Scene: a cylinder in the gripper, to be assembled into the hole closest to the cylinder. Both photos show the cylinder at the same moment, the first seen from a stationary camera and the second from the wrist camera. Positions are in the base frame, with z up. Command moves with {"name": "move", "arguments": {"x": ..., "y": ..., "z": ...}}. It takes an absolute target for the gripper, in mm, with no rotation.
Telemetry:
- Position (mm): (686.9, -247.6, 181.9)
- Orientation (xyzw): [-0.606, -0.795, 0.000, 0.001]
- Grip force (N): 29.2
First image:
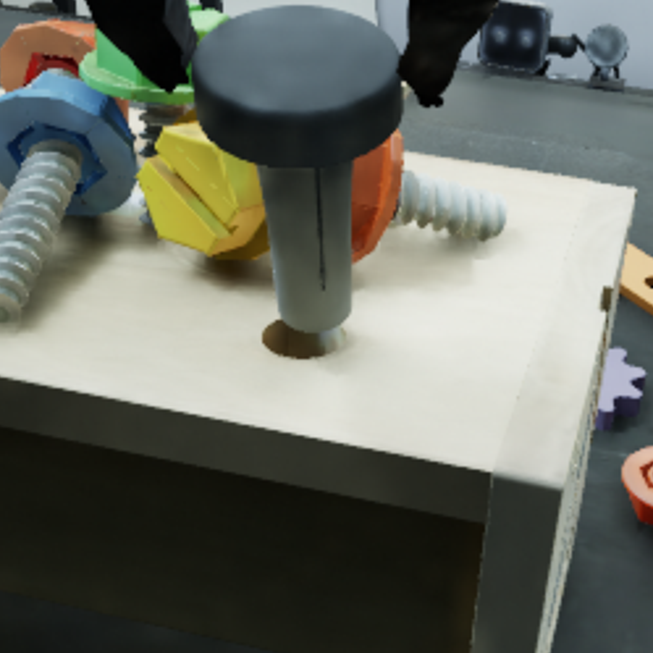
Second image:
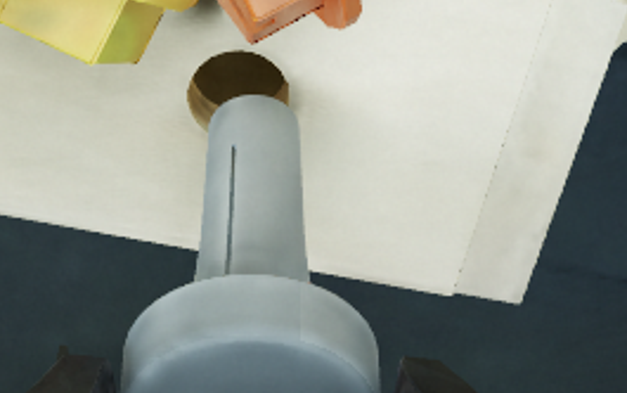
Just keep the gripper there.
{"name": "move", "arguments": {"x": 686.9, "y": -247.6, "z": 181.9}}
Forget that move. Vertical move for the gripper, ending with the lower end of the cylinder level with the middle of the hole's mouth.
{"name": "move", "arguments": {"x": 686.9, "y": -247.6, "z": 174.2}}
